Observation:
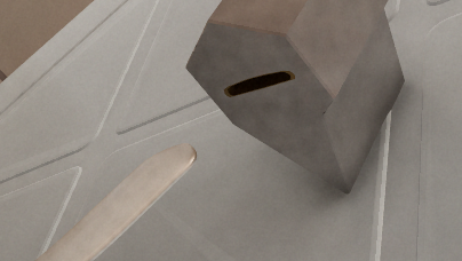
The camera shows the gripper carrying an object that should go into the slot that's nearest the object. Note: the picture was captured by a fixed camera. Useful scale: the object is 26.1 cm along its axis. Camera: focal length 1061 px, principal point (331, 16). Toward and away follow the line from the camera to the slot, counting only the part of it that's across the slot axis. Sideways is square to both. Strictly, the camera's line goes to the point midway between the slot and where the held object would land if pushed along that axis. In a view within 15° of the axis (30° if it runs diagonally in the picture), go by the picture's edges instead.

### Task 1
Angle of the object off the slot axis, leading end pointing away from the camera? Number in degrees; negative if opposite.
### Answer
-8

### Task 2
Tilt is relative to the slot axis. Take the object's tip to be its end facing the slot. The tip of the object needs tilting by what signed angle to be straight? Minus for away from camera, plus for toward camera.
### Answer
-8°

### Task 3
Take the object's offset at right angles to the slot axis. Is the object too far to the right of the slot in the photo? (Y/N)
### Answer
N

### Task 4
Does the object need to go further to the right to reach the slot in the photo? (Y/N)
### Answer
Y

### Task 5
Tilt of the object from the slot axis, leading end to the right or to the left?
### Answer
Right

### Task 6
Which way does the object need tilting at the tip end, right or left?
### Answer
Left

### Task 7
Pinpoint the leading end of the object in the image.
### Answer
(187, 146)

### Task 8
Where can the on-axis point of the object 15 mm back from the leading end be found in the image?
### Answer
(128, 198)

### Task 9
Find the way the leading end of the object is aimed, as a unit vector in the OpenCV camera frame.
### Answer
[0.62, -0.55, 0.56]

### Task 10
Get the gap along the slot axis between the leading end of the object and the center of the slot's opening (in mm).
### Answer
20.7
